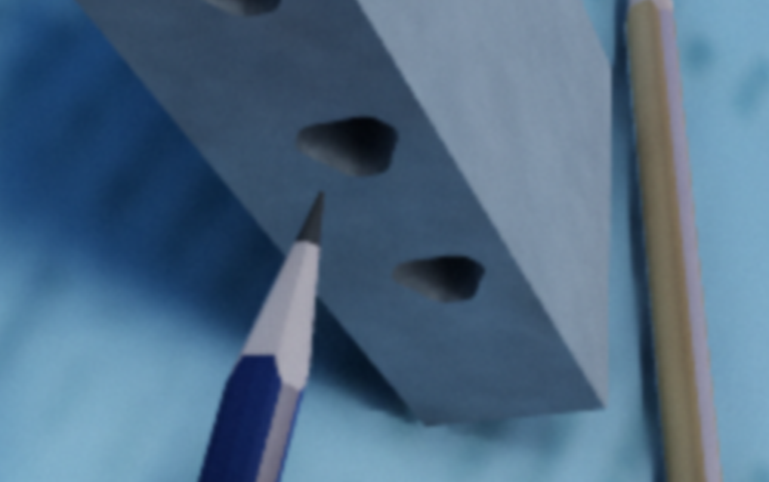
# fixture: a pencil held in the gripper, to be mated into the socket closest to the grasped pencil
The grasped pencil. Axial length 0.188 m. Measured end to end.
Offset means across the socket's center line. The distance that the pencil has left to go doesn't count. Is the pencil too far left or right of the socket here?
left

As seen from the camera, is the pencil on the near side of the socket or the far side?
far

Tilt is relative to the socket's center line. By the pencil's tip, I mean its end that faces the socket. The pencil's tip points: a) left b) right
b
